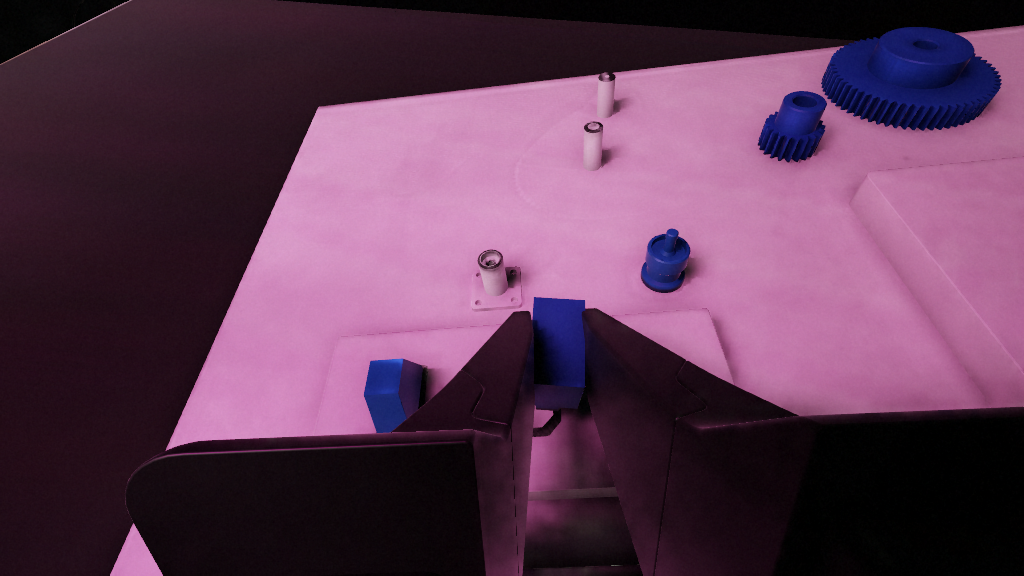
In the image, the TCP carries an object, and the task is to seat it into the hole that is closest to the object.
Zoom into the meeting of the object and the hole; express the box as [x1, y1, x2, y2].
[440, 290, 620, 470]
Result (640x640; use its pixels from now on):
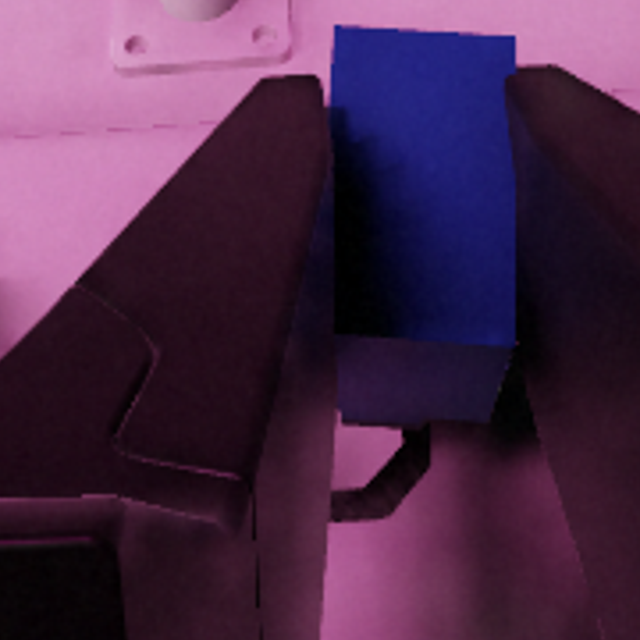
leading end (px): (397, 320)
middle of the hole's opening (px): (335, 375)
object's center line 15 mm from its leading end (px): (408, 246)
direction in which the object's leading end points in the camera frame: [0.02, 0.51, 0.86]
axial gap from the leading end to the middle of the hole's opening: 3.8 mm
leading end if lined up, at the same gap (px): (331, 354)
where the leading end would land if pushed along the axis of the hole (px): (399, 342)
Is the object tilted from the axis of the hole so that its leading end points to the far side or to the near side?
far side
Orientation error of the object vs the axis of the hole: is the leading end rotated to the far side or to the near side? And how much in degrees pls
7 degrees to the far side
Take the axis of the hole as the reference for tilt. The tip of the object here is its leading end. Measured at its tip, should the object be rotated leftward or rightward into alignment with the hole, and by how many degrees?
Rightward, 4°
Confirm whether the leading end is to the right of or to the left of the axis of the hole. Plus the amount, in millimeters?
5.3 mm right
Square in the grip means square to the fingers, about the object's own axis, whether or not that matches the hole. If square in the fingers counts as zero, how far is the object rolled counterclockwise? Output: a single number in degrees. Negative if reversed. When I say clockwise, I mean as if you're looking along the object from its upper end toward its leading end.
-7
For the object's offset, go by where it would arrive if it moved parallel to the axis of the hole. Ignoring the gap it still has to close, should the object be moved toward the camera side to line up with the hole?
Yes
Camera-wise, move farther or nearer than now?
Nearer
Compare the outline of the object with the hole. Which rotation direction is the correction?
Counterclockwise
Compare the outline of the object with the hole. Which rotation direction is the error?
Clockwise
